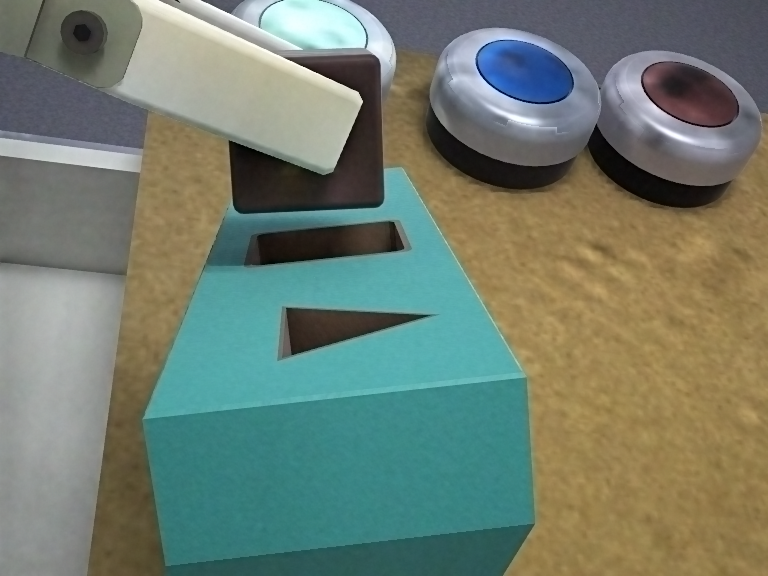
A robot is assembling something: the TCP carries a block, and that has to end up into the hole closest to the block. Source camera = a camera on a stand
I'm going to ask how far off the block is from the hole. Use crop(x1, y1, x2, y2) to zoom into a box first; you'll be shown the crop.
crop(130, 0, 530, 400)
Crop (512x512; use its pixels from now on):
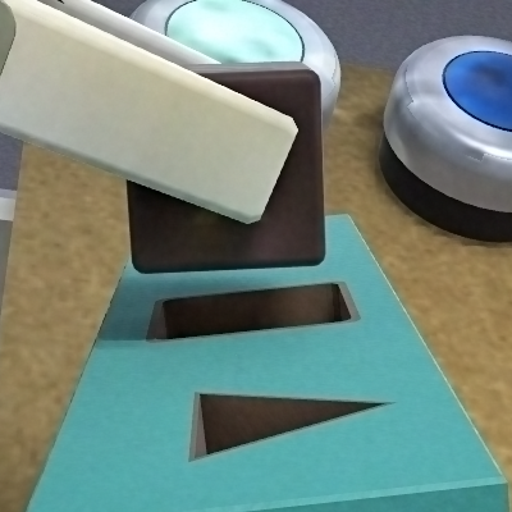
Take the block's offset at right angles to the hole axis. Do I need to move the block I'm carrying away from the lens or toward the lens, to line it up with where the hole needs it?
I need to move it away from the lens.
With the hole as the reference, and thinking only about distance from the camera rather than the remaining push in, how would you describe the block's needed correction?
Further from the camera
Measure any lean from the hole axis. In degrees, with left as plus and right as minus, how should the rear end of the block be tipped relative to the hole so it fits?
+3.4°
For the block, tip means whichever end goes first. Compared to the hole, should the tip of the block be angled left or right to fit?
Right.
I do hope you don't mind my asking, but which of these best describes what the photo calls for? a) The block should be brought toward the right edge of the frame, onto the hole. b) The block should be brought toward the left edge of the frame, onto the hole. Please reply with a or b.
a
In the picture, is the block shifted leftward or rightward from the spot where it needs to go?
It's shifted leftward.
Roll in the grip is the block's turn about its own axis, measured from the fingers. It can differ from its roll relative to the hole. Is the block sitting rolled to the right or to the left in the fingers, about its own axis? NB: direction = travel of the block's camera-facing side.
right
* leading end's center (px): [228, 254]
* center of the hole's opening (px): [252, 309]
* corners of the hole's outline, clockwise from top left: [163, 300], [337, 282], [352, 320], [154, 340]
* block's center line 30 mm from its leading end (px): [219, 78]
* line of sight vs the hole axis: 77.8°
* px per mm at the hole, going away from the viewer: 1.2
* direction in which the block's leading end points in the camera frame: [0.03, 0.96, 0.27]
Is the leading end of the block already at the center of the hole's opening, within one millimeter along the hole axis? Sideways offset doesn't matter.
no
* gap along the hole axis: 12 mm
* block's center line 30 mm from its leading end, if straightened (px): [209, 79]
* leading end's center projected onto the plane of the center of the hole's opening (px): [235, 319]
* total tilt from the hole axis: 3.5°
